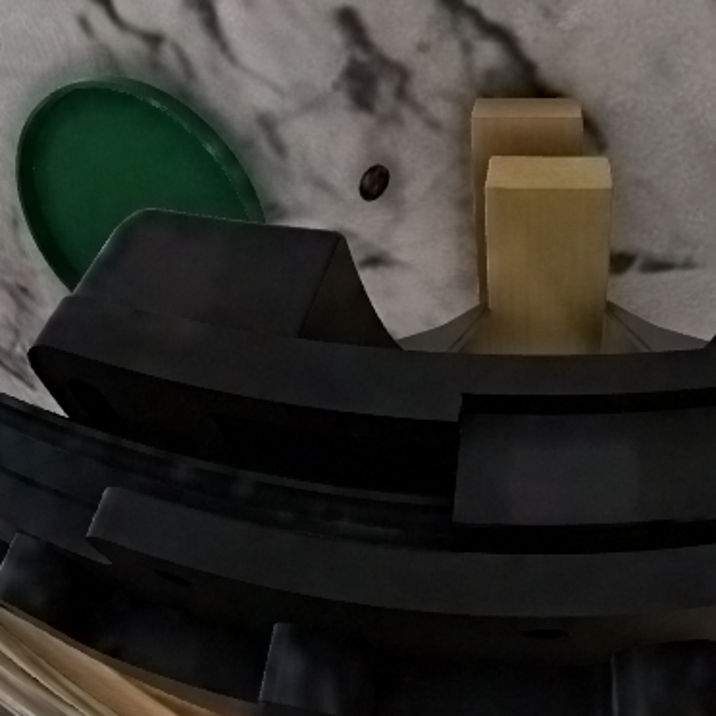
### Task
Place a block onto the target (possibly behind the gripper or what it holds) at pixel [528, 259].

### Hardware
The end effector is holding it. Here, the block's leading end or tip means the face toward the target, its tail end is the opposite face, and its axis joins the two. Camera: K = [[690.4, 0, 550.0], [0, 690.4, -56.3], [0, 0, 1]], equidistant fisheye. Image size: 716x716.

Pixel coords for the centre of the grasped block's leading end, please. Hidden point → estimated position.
x=547, y=293
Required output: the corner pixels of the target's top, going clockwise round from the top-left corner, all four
x=468, y=115, x=584, y=115, x=579, y=373, x=481, y=373
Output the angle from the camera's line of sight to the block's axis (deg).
37°
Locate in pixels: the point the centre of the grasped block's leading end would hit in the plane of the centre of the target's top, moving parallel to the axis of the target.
x=546, y=278
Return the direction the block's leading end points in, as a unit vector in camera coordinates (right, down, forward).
[0.00, -0.14, 0.99]
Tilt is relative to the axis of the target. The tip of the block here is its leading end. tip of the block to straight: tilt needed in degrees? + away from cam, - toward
+3°
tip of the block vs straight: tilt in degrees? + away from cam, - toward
-3°
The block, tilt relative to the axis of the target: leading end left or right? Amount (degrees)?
right, 1°
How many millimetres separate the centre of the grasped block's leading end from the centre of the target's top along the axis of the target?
7 mm
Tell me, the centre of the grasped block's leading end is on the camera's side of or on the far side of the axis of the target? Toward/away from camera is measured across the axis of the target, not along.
far side
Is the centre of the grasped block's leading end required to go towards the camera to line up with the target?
yes
